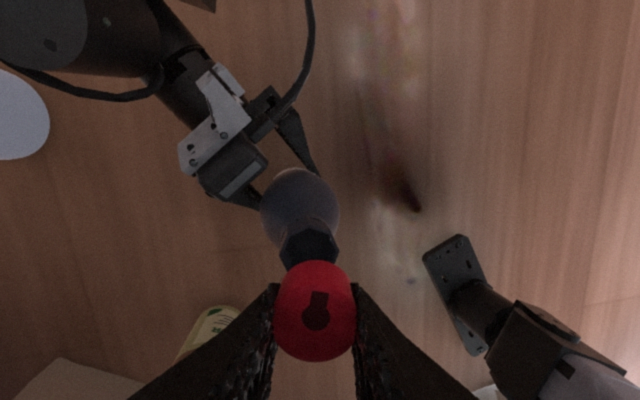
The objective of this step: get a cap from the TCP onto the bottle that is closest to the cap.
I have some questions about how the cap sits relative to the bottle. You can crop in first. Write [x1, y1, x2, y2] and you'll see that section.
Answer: [230, 180, 410, 360]
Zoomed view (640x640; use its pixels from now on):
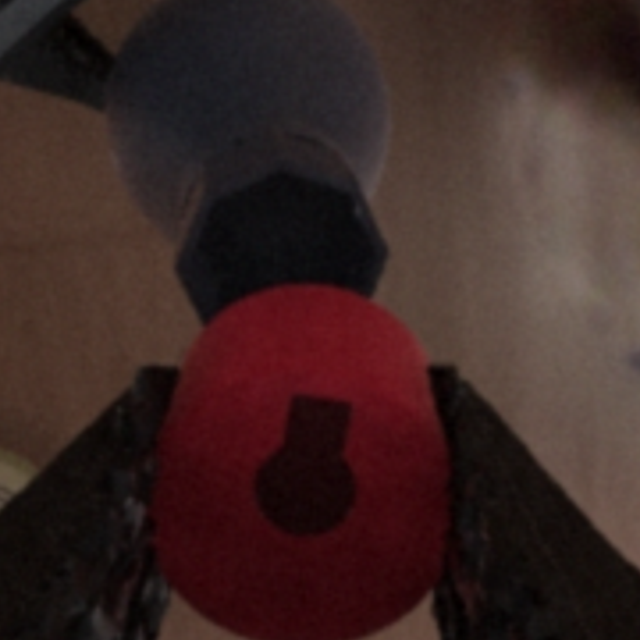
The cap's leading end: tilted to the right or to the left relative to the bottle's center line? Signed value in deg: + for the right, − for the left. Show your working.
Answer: Leading end at [306, 403]
10 mm back along its center line: [303, 458]
If it were straight, that would be at [318, 457]
The difference has a component of 14.2 px to the left
At about 9.18 px/mm, that's 14.2 / 9.18 = 1.5 mm
Its back end leans asin(1.5 / 10) = 9° that way, so its leading end points to the right
Answer: 9
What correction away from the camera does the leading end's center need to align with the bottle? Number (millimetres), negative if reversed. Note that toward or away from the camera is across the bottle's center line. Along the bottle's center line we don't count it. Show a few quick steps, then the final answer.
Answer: Leading end at [306, 403], bottle at [284, 262]
Gap along the axis ≈ 4.6 mm
Pushed straight on, it lands at [302, 382]
Its miss has a component of 120.7 px further from the camera
Scale that way ≈ 7.3 px/mm
Offset = 120.7 / 7.3 = 16.5 mm
Answer: -16.5
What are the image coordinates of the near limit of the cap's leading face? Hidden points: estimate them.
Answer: [281, 283]
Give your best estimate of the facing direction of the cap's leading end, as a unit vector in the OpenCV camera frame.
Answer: [0.02, -0.19, 0.98]
